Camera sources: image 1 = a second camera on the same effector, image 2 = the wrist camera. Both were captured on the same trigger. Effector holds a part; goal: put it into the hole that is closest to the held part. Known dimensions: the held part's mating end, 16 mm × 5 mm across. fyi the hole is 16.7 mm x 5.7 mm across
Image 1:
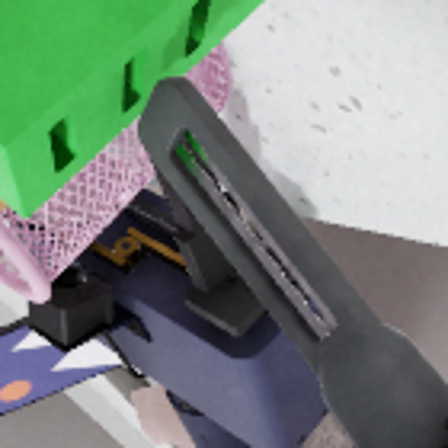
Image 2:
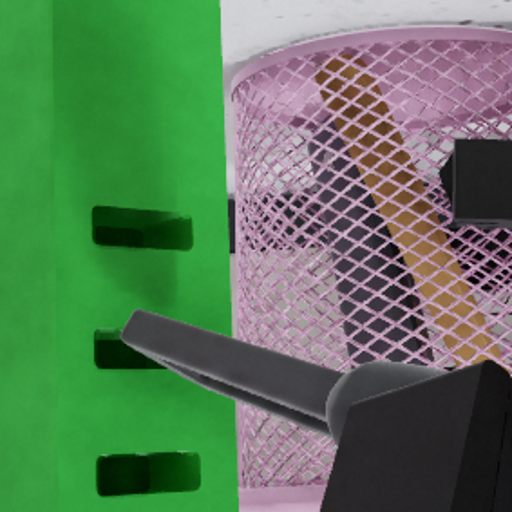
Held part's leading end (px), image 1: (154, 100)
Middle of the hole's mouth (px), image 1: (134, 82)
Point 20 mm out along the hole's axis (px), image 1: (218, 157)
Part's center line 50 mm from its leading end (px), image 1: (323, 316)
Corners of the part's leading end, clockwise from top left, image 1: (158, 71), (180, 69), (151, 126), (130, 130)
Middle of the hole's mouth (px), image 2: (146, 349)
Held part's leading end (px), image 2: (163, 345)
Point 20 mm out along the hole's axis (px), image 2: (224, 333)
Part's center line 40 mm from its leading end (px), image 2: (305, 396)
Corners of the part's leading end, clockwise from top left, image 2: (132, 306), (211, 353), (194, 384), (114, 338)
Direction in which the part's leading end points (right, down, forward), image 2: [-0.55, -0.07, 0.83]
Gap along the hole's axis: 0.0049 m
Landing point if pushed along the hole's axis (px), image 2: (145, 349)
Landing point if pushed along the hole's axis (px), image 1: (133, 81)

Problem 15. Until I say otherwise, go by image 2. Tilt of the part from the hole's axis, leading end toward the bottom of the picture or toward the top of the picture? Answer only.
Up

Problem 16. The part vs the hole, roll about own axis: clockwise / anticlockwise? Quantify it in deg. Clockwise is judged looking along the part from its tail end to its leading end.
Clockwise, 27°

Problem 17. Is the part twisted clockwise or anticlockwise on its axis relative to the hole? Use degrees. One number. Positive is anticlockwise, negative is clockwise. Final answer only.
-27

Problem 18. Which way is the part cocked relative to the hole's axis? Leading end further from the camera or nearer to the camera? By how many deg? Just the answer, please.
Further, 10°

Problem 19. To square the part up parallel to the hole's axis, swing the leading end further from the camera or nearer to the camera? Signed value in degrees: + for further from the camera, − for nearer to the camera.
-10
